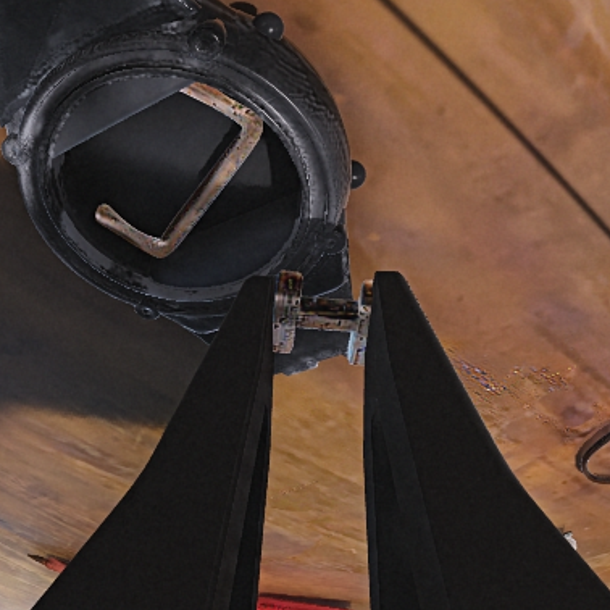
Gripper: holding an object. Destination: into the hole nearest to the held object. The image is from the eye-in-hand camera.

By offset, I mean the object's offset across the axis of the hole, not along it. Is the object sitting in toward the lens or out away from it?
out
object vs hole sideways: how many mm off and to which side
23 mm, right
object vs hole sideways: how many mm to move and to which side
23 mm, left
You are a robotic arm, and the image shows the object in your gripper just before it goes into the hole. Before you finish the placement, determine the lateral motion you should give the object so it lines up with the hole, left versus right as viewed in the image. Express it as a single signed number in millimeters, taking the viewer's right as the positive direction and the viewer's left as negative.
-23 mm
